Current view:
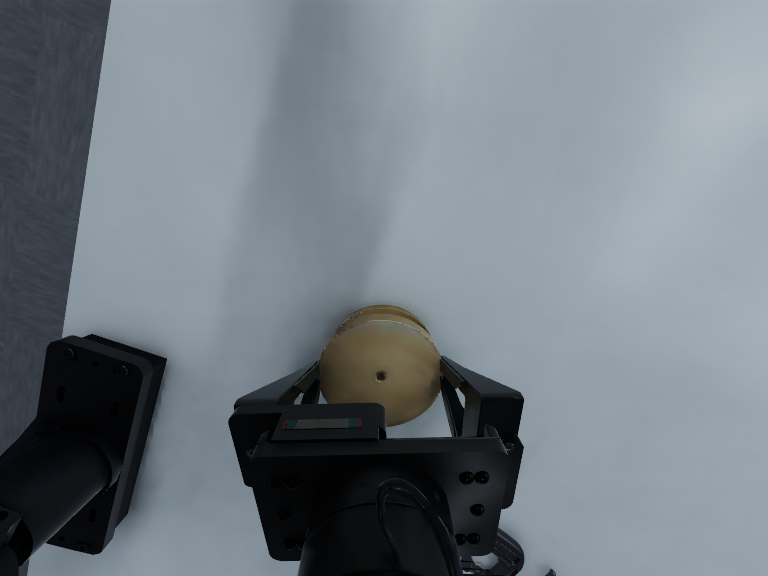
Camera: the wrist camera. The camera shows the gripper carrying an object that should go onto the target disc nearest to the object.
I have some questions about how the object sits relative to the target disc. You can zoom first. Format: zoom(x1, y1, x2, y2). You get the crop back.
zoom(280, 250, 500, 470)
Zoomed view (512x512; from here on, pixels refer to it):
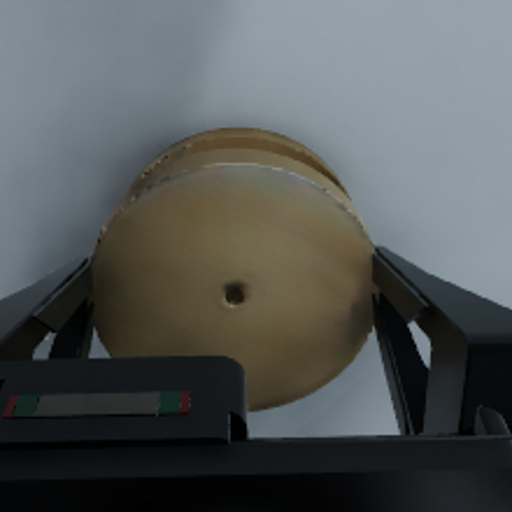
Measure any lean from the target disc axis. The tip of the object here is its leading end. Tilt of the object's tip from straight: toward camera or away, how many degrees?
Toward, 6°
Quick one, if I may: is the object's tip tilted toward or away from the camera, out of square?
Toward
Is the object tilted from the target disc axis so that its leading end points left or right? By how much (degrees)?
0 deg
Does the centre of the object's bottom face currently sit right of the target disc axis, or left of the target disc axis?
Left
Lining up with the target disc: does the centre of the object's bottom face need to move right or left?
Right
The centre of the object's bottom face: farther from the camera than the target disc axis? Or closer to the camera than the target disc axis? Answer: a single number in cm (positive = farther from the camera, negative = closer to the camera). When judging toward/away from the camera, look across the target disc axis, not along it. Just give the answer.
-0.46
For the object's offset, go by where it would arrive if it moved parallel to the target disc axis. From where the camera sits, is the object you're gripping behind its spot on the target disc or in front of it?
In front
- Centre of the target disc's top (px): (237, 257)
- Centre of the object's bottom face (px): (234, 276)
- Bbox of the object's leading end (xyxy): [94, 147, 374, 388]
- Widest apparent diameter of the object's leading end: 280 px
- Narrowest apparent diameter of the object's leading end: 240 px
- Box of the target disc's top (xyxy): [110, 136, 364, 368]
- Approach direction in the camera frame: [-0.02, -0.22, 0.97]
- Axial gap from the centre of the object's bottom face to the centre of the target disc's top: 2.15 cm
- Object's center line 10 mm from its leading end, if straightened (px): (234, 292)
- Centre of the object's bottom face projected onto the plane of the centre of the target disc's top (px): (234, 246)
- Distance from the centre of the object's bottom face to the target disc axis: 0.47 cm
